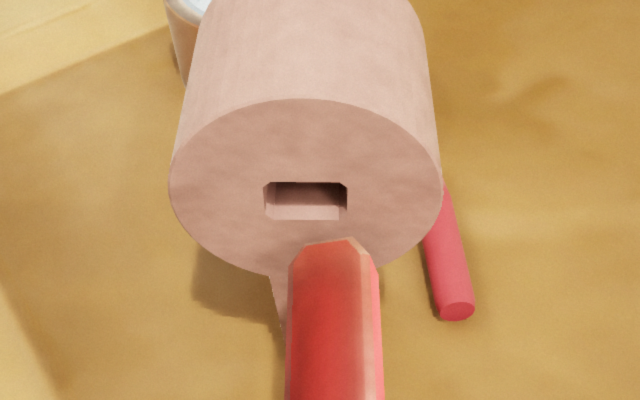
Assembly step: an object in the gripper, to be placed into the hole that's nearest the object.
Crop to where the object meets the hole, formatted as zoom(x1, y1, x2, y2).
zoom(110, 30, 480, 400)
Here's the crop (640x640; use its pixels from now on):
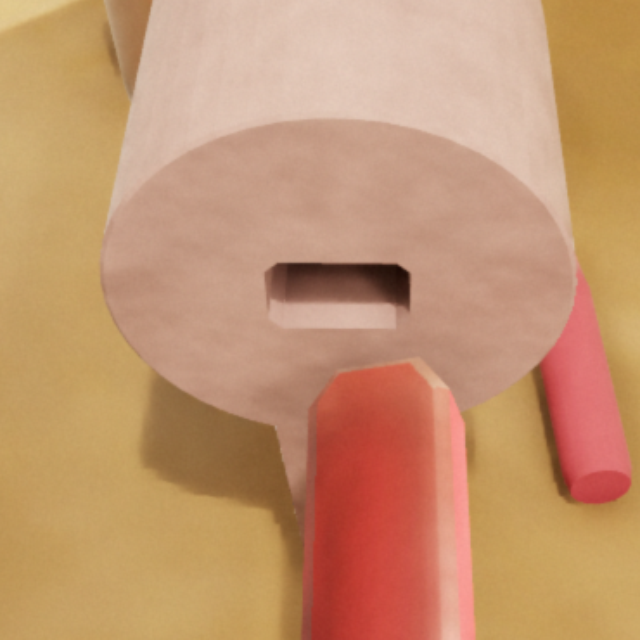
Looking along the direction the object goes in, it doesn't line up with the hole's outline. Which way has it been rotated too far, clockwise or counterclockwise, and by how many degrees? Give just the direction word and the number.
counterclockwise 15
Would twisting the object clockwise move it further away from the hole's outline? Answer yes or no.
No
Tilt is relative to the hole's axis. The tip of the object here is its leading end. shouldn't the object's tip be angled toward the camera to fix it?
no
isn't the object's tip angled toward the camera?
yes
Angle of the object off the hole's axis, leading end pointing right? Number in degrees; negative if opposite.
0
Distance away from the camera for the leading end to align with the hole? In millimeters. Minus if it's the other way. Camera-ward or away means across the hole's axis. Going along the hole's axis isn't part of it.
-5
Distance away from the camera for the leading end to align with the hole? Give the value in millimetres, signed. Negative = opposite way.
-5
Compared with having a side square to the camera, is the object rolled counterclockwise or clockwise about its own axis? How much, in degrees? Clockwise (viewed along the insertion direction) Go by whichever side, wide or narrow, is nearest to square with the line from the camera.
15 degrees counterclockwise
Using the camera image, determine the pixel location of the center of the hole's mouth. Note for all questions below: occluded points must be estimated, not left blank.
(338, 296)
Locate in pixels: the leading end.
(387, 380)
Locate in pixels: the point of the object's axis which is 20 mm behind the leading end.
(387, 503)
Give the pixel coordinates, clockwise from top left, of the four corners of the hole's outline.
(263, 262), (411, 263), (409, 329), (269, 327)
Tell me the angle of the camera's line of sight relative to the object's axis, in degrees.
58
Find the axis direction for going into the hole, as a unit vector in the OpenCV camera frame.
[0.02, -0.75, 0.67]
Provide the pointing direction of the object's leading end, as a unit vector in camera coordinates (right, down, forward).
[0.01, -0.81, 0.59]
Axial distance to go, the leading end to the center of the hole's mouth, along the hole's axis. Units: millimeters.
12 mm
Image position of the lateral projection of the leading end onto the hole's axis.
(335, 358)
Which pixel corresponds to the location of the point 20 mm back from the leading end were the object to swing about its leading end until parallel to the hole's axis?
(386, 495)
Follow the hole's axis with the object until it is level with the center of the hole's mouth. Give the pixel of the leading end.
(387, 319)
